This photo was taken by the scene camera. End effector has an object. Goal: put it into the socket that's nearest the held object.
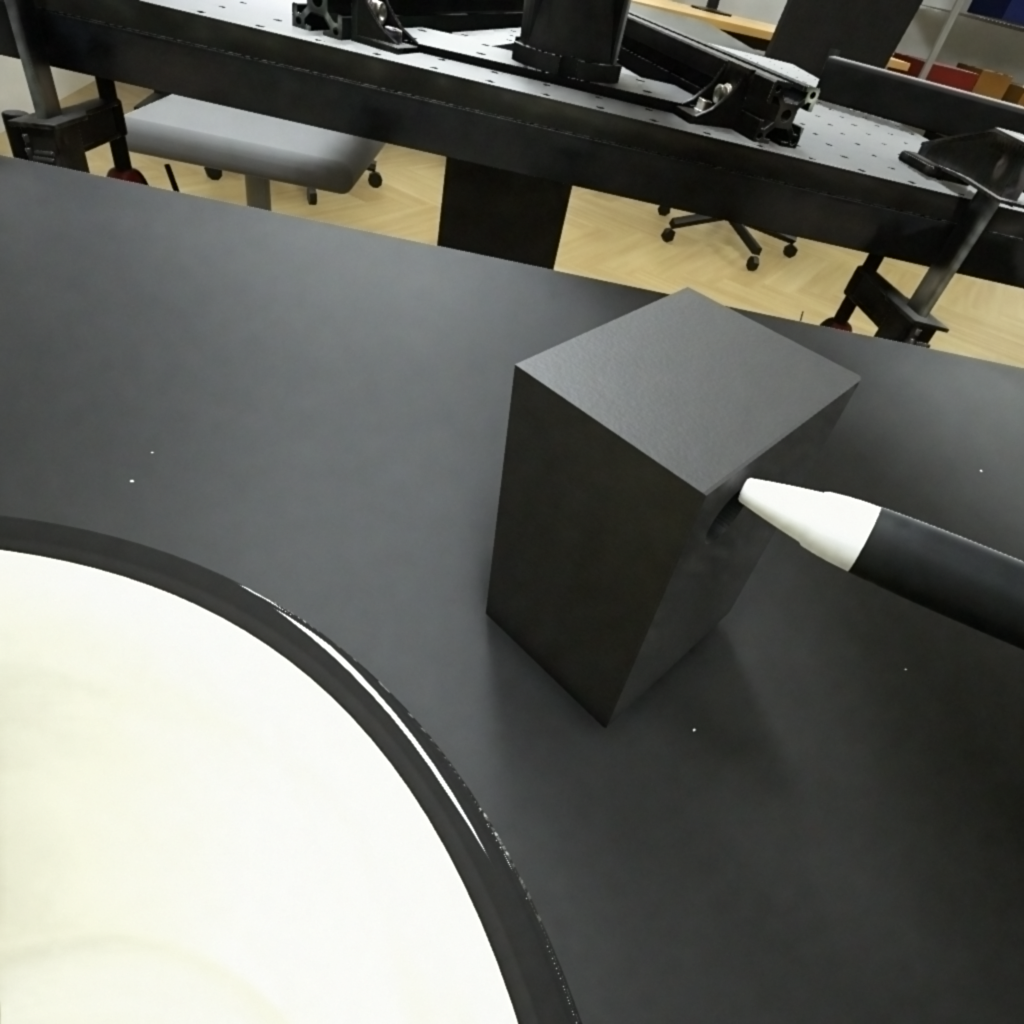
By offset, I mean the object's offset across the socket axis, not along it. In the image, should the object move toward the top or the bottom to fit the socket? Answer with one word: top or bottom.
bottom

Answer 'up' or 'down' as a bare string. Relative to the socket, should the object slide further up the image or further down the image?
down

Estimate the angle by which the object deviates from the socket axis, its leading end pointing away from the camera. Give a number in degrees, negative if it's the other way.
-6.8

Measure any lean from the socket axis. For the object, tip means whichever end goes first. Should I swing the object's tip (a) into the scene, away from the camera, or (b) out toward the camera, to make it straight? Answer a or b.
a

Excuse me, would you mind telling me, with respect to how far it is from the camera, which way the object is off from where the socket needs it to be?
Too near the camera

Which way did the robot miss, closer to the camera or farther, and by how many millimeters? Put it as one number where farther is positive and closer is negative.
-8.2 mm

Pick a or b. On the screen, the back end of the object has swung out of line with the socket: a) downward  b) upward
b

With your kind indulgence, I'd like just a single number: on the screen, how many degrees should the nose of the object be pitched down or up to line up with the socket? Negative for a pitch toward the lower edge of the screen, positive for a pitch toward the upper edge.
+11.1°

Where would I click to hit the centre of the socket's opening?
[728, 515]

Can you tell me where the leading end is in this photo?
[743, 489]

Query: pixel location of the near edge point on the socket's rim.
[720, 510]

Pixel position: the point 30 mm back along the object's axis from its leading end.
[950, 575]

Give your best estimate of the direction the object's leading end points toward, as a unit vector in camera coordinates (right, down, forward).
[-0.83, -0.41, 0.38]

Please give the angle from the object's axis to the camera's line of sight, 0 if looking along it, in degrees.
83.9 degrees

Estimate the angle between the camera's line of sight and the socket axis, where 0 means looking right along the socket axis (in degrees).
77.0 degrees

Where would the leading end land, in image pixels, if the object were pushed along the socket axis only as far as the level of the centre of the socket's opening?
[735, 484]

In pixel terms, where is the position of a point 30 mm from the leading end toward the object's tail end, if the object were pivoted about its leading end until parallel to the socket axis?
[929, 612]
